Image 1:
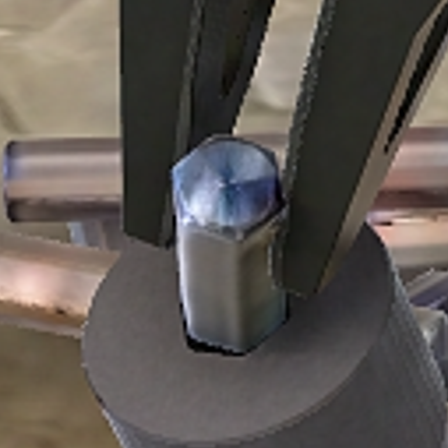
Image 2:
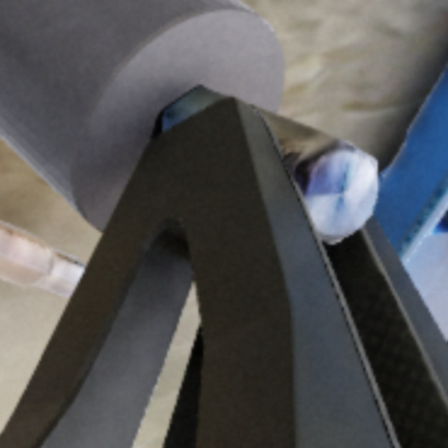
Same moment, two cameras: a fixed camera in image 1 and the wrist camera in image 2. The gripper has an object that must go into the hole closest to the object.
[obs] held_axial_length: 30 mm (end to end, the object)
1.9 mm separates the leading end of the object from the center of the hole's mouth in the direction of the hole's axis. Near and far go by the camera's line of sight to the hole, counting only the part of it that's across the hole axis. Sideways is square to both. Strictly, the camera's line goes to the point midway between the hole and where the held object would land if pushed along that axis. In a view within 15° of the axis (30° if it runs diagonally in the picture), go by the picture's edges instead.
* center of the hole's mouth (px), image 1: (235, 310)
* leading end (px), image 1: (233, 305)
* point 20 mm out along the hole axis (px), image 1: (174, 184)
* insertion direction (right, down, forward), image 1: [0.24, 0.61, 0.75]
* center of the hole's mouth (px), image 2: (186, 128)
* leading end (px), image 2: (196, 130)
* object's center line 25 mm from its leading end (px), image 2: (314, 182)
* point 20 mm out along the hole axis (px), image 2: (296, 218)
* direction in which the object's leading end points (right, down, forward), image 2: [-0.53, -0.21, 0.82]
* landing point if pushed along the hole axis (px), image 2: (186, 122)
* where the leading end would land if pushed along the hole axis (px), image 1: (239, 316)
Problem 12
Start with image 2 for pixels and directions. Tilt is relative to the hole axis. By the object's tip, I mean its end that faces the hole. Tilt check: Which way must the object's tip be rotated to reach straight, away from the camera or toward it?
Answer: The tip must be rotated 22° toward the camera.
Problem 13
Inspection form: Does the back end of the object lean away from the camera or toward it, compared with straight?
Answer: The back end leans 22° toward the camera.
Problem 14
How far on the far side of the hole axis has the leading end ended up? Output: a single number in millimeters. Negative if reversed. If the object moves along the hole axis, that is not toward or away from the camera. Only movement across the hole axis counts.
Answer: -1
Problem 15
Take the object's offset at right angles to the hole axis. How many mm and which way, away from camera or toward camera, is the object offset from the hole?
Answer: 1 mm toward the camera.
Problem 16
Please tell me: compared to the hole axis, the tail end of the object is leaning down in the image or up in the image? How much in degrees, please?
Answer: up, 8 degrees
